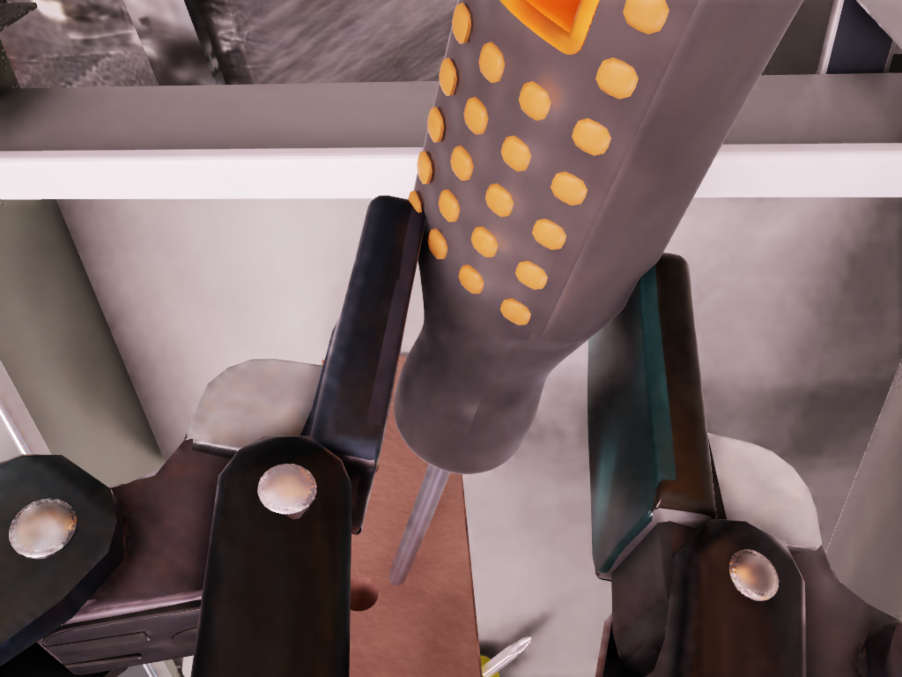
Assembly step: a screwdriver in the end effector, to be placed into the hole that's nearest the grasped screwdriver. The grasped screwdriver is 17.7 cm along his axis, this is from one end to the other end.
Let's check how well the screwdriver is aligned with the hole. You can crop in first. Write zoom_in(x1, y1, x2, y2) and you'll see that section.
zoom_in(320, 470, 500, 650)
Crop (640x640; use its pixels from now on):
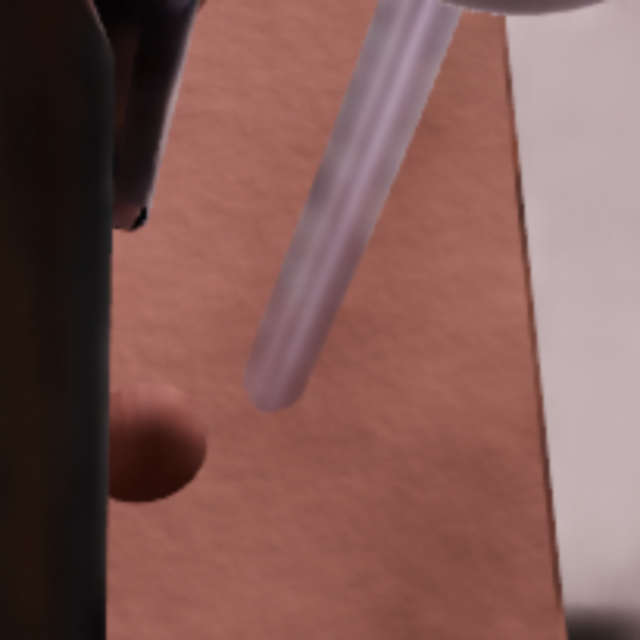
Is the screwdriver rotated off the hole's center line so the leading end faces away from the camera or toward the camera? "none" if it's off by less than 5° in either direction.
Away
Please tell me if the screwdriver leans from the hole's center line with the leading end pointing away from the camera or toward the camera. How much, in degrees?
13° away
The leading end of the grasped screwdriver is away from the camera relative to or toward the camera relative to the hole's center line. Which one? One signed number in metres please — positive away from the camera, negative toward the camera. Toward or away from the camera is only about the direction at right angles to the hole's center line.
-0.0046
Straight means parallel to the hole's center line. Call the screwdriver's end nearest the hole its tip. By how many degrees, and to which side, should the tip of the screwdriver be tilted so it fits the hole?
10° to the right
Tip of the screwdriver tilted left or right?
Left
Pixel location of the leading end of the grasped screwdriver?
(264, 402)
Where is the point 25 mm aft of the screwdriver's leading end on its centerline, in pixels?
(325, 244)
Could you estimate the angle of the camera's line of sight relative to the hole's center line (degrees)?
33
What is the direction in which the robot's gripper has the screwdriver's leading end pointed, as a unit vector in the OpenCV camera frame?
[-0.20, 0.62, 0.76]
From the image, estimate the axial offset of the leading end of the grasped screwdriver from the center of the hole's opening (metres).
0.0097
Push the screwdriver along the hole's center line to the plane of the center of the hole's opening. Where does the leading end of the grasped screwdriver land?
(270, 482)
